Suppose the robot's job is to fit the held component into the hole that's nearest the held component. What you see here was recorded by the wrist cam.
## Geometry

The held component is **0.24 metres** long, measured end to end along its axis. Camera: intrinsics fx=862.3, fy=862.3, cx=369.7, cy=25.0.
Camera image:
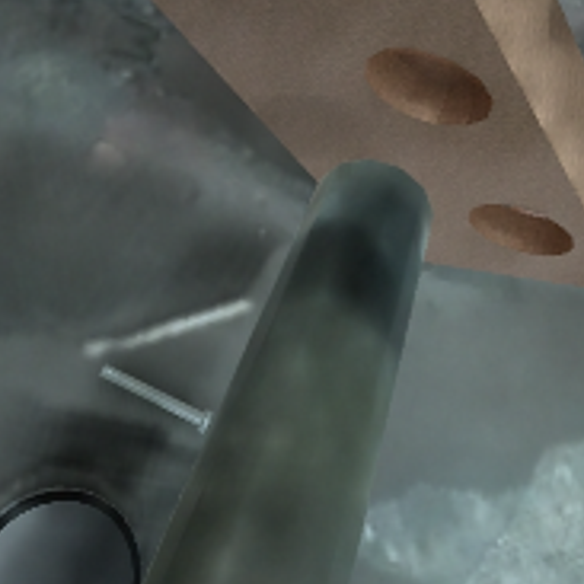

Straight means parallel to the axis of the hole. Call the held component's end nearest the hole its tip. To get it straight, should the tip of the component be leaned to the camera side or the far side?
Lean it 27° to the camera side.
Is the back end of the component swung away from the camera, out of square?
No
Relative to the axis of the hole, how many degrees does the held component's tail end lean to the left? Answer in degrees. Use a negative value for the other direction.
0
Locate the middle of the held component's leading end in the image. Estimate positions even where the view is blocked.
(375, 203)
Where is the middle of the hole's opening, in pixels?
(427, 89)
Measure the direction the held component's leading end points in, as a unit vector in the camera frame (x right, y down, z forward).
[0.24, -0.46, 0.85]
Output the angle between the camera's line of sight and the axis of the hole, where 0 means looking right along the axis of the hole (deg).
60
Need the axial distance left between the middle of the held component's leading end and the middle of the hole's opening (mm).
32.3
